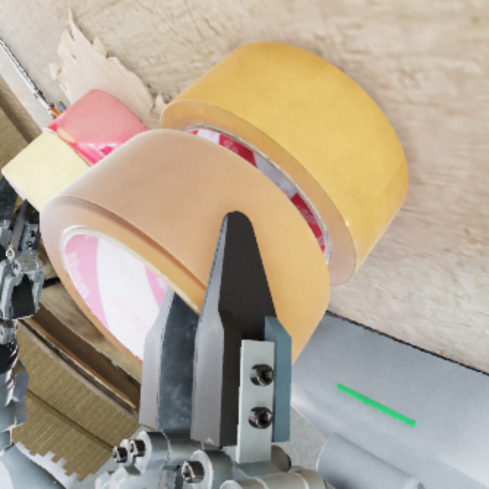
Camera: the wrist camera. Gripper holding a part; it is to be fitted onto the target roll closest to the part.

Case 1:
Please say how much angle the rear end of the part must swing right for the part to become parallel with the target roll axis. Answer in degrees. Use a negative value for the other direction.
0
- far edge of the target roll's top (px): x=222, y=231
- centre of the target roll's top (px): x=248, y=203
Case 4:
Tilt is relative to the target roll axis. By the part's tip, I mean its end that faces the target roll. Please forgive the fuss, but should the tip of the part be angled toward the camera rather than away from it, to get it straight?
Yes
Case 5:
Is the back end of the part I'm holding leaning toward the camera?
Yes.
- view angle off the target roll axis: 68 degrees
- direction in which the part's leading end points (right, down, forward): [0.54, -0.54, 0.64]
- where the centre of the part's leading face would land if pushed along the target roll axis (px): x=248, y=204
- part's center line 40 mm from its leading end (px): x=145, y=314
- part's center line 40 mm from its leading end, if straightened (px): x=140, y=319
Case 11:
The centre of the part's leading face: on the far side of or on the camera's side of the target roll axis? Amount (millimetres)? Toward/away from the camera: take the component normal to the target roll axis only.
far side, 0.7 mm
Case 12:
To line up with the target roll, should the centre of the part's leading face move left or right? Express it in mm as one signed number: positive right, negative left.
-0.3
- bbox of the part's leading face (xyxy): [114, 127, 330, 335]
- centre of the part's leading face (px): x=210, y=245
